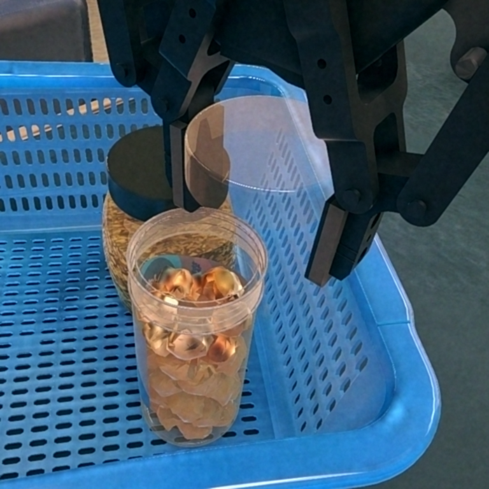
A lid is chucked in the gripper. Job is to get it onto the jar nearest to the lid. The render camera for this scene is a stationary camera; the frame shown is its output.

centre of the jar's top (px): [198, 253]
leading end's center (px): [265, 174]
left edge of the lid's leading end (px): [185, 168]
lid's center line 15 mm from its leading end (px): [269, 137]
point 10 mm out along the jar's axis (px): [199, 235]
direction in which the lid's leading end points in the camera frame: [-0.06, 0.71, 0.70]
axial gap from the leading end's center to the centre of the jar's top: 40.4 mm
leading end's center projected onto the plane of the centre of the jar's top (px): [253, 255]
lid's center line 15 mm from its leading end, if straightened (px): [271, 138]

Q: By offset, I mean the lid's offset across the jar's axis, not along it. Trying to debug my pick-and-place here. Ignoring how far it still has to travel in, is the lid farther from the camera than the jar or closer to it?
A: Farther

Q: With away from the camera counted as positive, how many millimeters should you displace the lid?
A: -1.7 mm

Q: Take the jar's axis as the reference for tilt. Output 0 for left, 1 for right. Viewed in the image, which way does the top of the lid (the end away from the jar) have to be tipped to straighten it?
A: 1

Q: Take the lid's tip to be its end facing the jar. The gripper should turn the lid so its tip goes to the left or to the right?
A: So the tip goes to the left.
